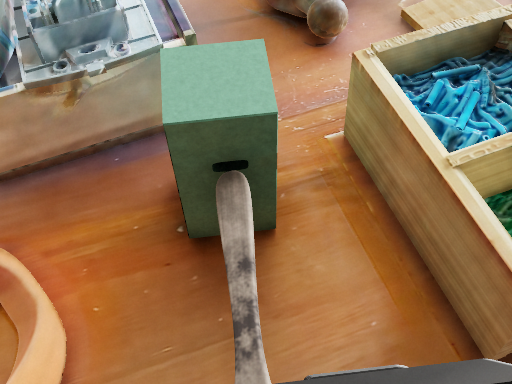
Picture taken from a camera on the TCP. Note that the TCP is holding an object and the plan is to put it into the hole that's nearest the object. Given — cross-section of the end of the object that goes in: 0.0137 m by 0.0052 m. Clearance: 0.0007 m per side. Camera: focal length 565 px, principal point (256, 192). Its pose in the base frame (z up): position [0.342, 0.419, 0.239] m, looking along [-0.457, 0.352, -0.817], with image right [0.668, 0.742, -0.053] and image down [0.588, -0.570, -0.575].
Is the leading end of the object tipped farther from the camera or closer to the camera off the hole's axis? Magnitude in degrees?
Farther, 7°
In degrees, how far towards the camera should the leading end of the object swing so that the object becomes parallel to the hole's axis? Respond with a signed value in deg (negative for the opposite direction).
+7
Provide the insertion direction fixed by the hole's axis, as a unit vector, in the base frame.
[-0.82, 0.57, 0.00]
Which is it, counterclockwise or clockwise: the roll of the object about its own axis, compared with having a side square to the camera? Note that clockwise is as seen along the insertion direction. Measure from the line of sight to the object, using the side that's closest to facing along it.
Counterclockwise
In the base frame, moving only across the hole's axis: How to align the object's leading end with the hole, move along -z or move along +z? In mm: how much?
0.0 mm
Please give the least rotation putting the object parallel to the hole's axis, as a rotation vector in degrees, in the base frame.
[4, 6, 1]
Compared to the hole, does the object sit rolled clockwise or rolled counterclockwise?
Counterclockwise
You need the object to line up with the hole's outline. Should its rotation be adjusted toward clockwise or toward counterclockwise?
It should be adjusted toward clockwise.
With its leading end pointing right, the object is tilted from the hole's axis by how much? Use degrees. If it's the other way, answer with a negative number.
+1
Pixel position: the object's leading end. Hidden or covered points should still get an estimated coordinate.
(231, 173)
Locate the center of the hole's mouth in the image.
(230, 166)
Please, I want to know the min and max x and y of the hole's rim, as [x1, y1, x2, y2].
[212, 160, 248, 171]
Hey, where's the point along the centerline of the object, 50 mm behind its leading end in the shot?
(241, 274)
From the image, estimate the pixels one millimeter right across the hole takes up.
2.4
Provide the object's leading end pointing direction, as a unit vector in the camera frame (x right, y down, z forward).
[-0.10, -0.73, 0.68]
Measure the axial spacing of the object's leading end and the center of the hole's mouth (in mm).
4.1 mm
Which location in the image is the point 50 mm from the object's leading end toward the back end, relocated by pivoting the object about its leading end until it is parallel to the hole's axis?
(244, 283)
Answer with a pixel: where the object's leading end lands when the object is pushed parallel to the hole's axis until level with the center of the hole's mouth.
(230, 166)
